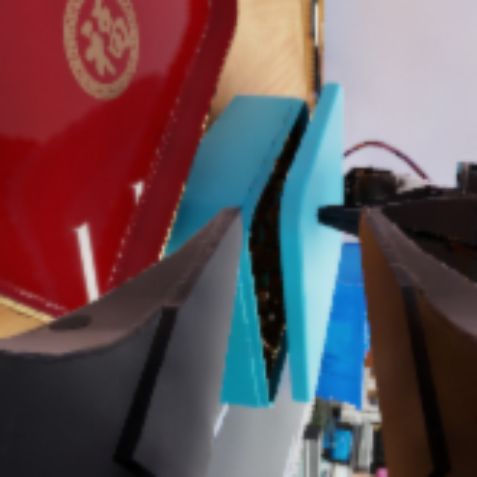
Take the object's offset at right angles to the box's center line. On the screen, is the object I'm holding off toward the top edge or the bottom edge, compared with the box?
top

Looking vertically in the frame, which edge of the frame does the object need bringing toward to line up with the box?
The bottom edge

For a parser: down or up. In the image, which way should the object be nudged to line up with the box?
down
